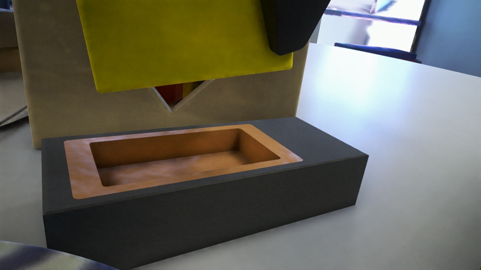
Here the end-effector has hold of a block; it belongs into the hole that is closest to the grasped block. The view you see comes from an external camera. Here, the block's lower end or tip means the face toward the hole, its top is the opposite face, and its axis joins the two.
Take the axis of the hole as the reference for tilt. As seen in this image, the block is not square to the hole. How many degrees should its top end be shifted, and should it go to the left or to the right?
7 degrees, to the right

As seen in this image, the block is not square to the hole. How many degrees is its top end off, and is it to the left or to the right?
7 degrees, to the left

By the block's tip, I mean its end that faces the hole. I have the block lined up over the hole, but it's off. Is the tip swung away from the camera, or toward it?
Away from the camera.

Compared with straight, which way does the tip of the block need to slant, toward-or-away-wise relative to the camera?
Toward the camera
